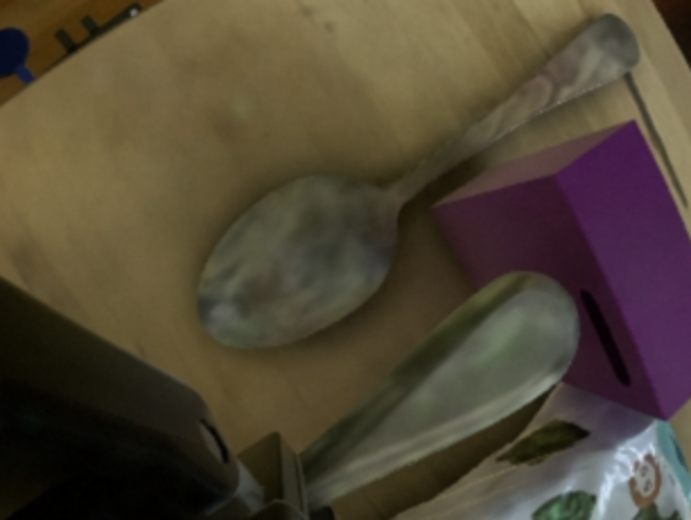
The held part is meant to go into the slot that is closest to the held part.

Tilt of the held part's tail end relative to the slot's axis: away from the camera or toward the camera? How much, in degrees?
4° away
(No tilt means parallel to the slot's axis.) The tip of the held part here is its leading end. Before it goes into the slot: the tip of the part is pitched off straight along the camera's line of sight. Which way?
Toward the lens
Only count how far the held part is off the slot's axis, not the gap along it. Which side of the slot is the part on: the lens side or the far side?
the lens side
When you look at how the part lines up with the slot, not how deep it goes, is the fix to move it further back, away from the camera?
Yes
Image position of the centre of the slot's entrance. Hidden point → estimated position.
[606, 339]
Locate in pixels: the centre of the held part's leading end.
[571, 299]
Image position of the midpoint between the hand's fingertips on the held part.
[273, 505]
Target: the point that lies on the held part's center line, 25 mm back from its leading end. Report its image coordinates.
[477, 369]
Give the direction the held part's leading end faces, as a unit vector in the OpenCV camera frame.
[0.82, -0.57, -0.03]
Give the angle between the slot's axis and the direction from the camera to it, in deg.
64
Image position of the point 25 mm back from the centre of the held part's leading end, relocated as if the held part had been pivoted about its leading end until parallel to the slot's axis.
[479, 369]
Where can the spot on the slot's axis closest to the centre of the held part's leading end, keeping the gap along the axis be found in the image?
[587, 356]
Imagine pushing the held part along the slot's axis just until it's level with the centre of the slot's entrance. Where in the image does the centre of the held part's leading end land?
[591, 282]
